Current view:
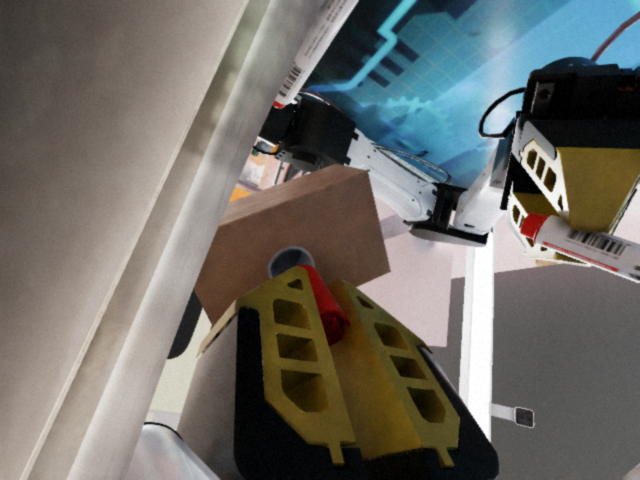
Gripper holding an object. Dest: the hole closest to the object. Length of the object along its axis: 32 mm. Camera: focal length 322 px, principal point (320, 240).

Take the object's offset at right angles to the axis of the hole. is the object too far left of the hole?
no
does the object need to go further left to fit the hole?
yes
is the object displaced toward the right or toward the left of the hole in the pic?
toward the right
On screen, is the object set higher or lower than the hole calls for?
lower
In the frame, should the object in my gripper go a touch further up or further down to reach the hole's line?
up
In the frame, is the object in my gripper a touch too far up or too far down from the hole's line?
down
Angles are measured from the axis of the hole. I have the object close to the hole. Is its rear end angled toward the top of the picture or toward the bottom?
Bottom
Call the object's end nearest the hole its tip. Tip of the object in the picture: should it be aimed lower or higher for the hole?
lower
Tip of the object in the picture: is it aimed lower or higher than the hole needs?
higher
